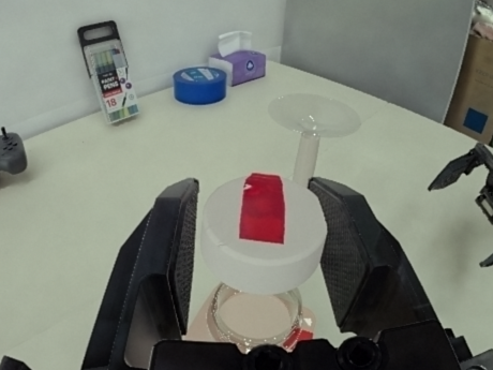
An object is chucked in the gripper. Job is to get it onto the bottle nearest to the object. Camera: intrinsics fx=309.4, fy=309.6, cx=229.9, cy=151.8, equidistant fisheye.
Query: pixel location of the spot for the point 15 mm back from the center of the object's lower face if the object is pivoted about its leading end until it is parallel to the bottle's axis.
(266, 210)

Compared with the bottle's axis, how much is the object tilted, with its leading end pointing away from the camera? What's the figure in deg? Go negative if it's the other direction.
0

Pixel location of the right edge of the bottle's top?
(303, 307)

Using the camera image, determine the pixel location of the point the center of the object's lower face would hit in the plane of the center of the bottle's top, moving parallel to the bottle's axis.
(254, 289)

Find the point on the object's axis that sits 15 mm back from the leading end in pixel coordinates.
(266, 210)

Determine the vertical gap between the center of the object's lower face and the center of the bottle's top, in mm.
30.1 mm

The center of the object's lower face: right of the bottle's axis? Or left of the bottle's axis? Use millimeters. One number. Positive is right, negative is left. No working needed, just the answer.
-2.3

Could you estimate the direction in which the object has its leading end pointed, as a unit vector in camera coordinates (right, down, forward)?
[-0.02, 0.83, 0.56]

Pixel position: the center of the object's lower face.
(262, 242)

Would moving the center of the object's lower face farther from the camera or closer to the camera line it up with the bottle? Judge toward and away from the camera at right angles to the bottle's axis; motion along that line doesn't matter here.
closer

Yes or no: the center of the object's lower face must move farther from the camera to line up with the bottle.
no

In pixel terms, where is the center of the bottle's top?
(258, 301)
